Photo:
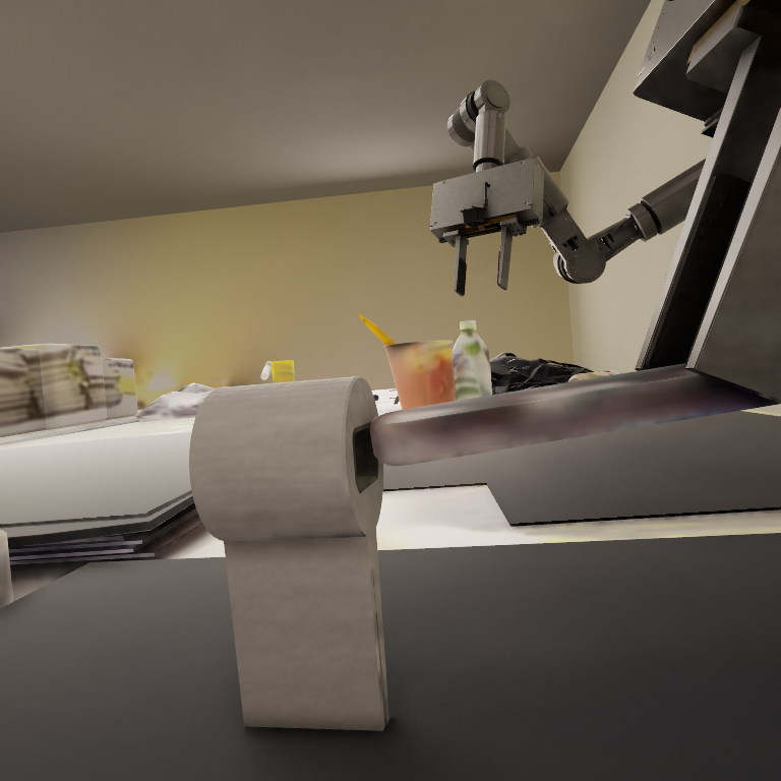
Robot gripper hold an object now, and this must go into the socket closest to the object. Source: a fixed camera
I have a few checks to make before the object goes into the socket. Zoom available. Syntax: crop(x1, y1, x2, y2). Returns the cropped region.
crop(240, 290, 640, 690)
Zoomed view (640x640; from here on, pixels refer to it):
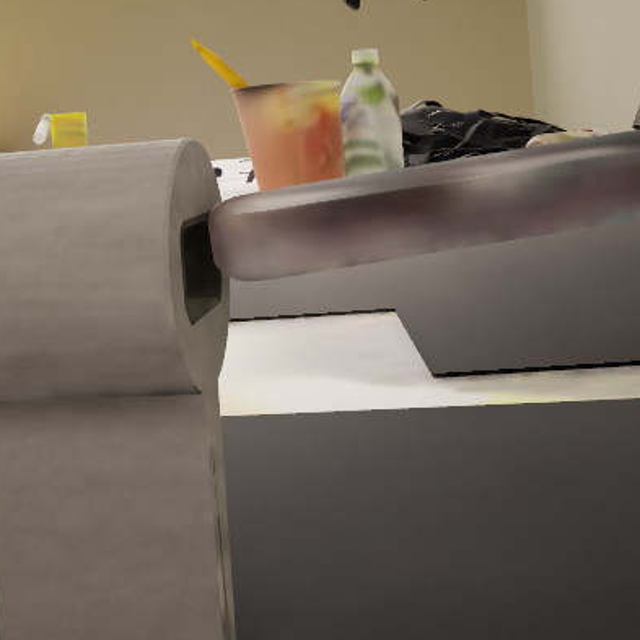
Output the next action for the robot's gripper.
Swing the object's back end 6° down in the image and 11° toward the camera, pivoting on its leading end. Twist it 9° clockwise, as seen from its back end. Move the object 3.3 mm down in the image and 1.6 mm toward the camera. Then push it straight in.
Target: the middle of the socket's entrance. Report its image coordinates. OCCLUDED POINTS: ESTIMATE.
[202, 264]
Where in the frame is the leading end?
[211, 241]
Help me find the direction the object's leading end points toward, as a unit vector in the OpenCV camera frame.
[-0.99, 0.16, -0.01]
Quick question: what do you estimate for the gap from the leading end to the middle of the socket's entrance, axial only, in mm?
1.0
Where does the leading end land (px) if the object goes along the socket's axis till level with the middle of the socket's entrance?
[204, 241]
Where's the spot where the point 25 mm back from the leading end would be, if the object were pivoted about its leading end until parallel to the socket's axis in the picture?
[382, 231]
